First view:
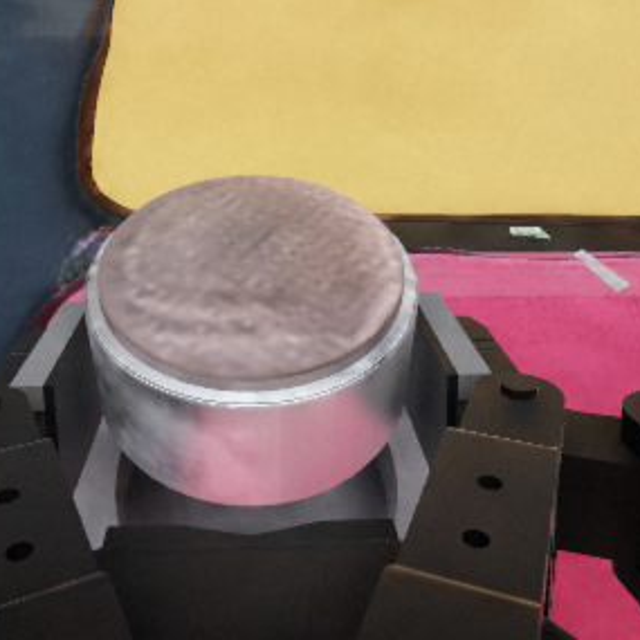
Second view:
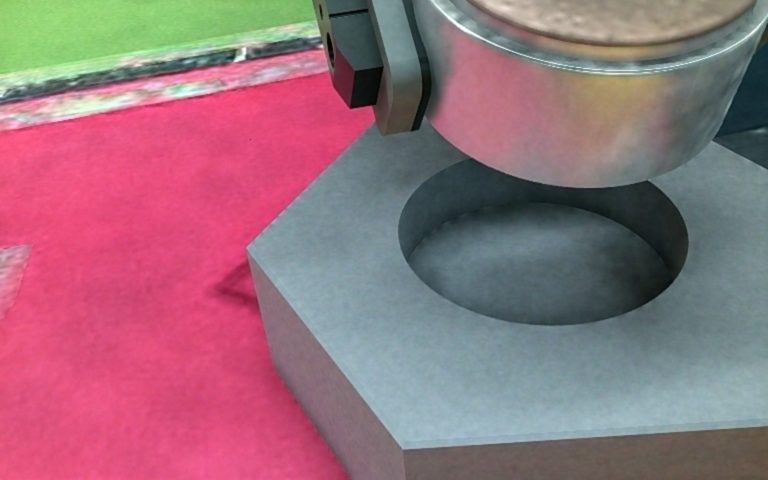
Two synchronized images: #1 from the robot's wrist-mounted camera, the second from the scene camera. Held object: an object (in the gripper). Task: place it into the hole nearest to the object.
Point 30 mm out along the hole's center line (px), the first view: [256, 415]

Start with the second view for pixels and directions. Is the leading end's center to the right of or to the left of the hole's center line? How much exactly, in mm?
3 mm right

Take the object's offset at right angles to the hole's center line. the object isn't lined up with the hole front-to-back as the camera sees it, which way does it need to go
back, away from the camera

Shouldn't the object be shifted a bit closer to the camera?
No
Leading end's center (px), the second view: [564, 75]
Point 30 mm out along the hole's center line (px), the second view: [547, 106]
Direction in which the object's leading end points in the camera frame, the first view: [0.01, 0.84, 0.54]
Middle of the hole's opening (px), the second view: [539, 225]

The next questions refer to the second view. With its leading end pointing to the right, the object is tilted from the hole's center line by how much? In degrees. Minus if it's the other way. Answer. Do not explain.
-6.2

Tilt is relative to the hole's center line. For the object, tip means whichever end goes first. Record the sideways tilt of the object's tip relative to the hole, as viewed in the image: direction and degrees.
Left, 6.2°
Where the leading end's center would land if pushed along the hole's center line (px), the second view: [551, 237]
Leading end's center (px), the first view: [252, 369]
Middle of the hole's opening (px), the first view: [256, 475]
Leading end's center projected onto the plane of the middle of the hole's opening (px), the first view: [252, 453]

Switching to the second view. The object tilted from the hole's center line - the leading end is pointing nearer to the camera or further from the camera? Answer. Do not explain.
Further
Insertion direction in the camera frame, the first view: [0.00, 0.70, 0.72]
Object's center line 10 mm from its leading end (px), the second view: [574, 30]
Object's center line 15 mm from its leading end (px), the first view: [251, 312]
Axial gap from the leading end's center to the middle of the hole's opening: 39 mm
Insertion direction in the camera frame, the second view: [0.07, 0.78, 0.62]
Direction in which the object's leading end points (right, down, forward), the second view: [0.00, 0.62, 0.78]
